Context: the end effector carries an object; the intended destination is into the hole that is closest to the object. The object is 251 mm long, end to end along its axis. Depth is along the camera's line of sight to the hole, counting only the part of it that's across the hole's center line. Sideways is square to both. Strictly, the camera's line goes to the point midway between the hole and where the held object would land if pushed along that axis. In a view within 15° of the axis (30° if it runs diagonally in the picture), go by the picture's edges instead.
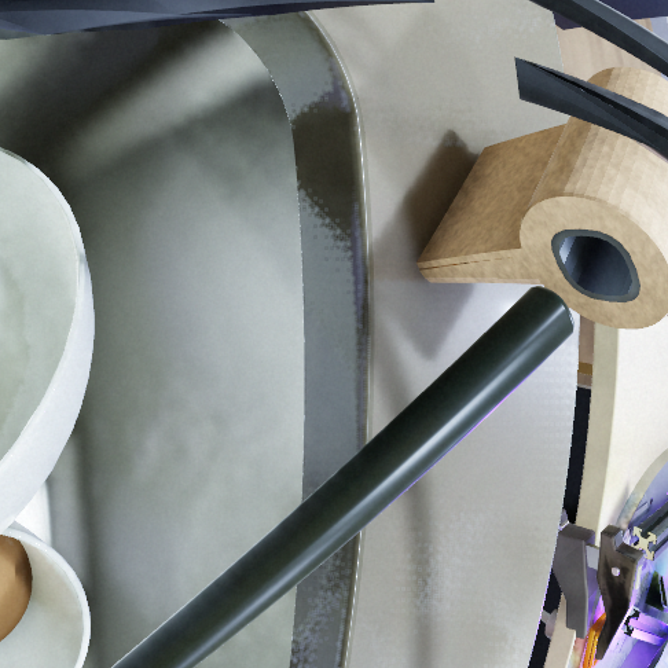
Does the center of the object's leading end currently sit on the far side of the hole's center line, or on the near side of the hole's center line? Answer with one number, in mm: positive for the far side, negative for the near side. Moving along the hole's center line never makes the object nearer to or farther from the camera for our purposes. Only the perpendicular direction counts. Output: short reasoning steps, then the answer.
Leading end at (557, 304), hole at (595, 266)
Gap along the axis ≈ 18.2 mm
Pushed straight in, it lands at (591, 225)
Its miss has a component of 33.7 px to the near side
Scale that way ≈ 4.07 px/mm
Offset = 33.7 / 4.07 = 8.3 mm
So: -8.3
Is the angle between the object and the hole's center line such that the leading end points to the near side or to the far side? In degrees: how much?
13 degrees to the near side
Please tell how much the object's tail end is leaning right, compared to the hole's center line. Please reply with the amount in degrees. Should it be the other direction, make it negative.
-17
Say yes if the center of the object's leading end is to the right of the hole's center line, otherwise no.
No
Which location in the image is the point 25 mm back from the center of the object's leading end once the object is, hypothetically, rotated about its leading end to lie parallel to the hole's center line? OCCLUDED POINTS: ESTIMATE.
(489, 439)
